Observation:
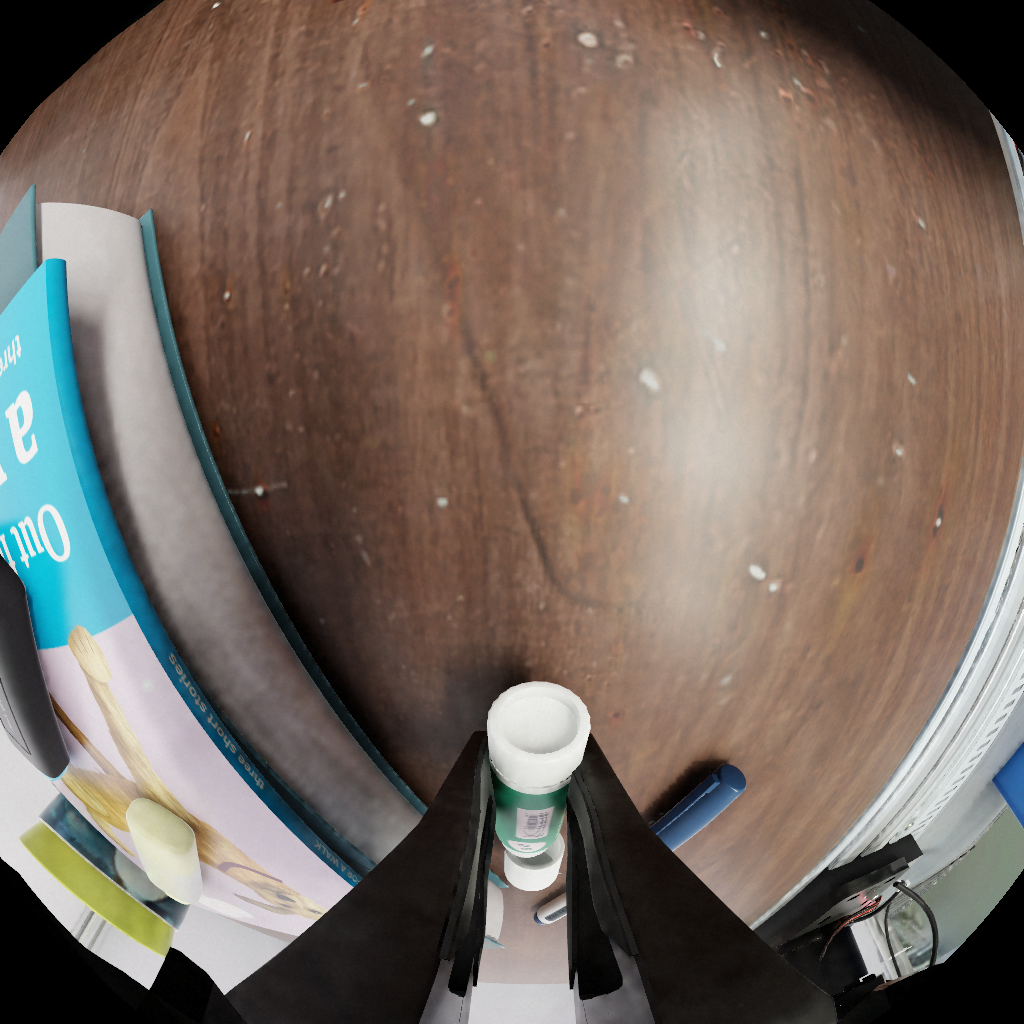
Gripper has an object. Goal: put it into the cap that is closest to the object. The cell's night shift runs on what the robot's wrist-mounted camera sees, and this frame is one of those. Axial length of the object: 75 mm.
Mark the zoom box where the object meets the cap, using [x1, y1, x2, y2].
[420, 720, 620, 920]
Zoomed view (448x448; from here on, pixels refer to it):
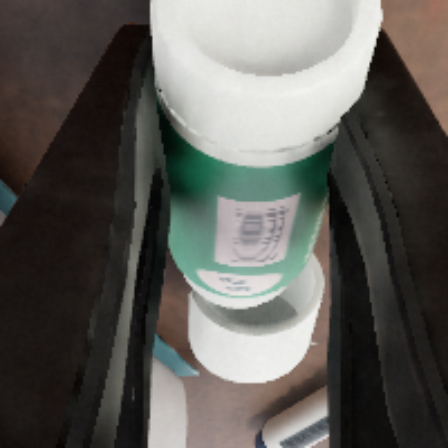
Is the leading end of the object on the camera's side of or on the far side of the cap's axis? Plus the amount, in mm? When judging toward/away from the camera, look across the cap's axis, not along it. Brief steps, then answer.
Leading end at (238, 263), cap at (257, 279)
Gap along the axis ≈ 4.4 mm
Pushed straight in, it lands at (236, 276)
Its miss has a component of 1.0 px away from the camera
Scale that way ≈ 5.53 px/mm
Offset = 1.0 / 5.53 = 0.2 mm
Final answer: Far side, 0.2 mm
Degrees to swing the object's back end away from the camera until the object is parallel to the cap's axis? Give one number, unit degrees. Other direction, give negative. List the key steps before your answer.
Leading end at (238, 263)
50 mm back along its center line: (253, 126)
If it were straight, that would be at (257, 48)
The difference has a component of 71.3 px towards the camera
At about 7.01 px/mm, that's 71.3 / 7.01 = 10.2 mm
Its back end leans asin(10.2 / 50) = 12° that way, so its leading end points away from the camera
Final answer: 12
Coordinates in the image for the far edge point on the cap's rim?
(262, 234)
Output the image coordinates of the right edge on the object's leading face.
(290, 267)
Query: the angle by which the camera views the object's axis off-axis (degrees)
17°
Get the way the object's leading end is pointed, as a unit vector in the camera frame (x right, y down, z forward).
[-0.01, 0.87, 0.49]
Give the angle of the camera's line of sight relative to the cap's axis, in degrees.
28°
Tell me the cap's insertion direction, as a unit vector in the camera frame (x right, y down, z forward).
[-0.02, 0.95, 0.31]
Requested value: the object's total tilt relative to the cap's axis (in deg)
12°
